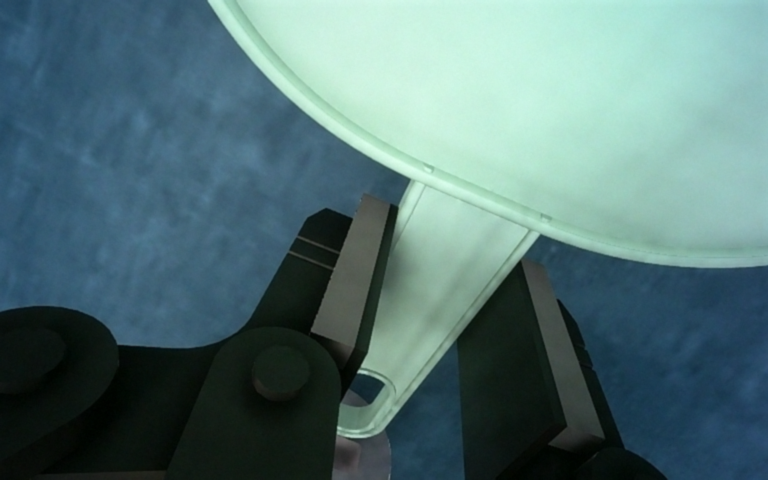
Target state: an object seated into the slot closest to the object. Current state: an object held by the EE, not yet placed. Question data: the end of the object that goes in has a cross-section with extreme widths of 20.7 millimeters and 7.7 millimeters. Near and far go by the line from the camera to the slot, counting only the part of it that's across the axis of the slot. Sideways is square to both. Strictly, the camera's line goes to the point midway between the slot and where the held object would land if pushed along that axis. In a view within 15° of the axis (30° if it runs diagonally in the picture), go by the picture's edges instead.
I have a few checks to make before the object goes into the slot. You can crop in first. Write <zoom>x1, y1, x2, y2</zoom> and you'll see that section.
<zoom>190, 170, 500, 480</zoom>
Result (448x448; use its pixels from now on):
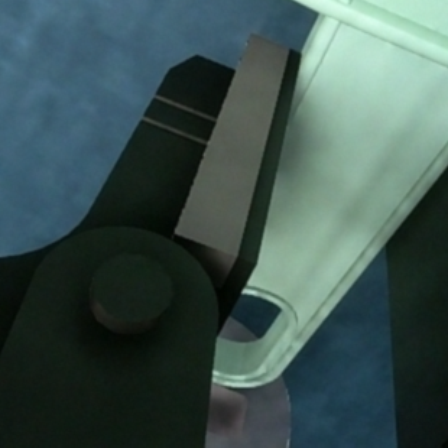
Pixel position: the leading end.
x=213, y=364
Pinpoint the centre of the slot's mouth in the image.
x=190, y=399
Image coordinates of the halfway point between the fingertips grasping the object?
x=346, y=169
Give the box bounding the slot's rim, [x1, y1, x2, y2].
[126, 357, 248, 442]
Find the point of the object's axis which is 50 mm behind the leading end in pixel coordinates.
x=322, y=190
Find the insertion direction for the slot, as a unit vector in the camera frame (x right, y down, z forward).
[-0.36, 0.74, 0.57]
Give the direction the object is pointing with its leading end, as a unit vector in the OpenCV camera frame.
[-0.36, 0.73, 0.58]
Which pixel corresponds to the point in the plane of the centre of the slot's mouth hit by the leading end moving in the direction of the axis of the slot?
x=201, y=386
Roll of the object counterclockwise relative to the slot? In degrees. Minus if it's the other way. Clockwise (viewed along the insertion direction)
+1
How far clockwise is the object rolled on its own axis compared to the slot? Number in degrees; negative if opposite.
-1
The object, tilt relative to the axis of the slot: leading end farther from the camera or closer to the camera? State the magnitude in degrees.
0°
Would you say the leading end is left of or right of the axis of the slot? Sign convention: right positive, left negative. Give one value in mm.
+0.6
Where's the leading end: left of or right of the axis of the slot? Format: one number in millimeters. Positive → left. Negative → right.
-0.6
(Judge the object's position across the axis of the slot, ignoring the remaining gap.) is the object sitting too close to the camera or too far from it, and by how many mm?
too far from the camera, 3.4 mm
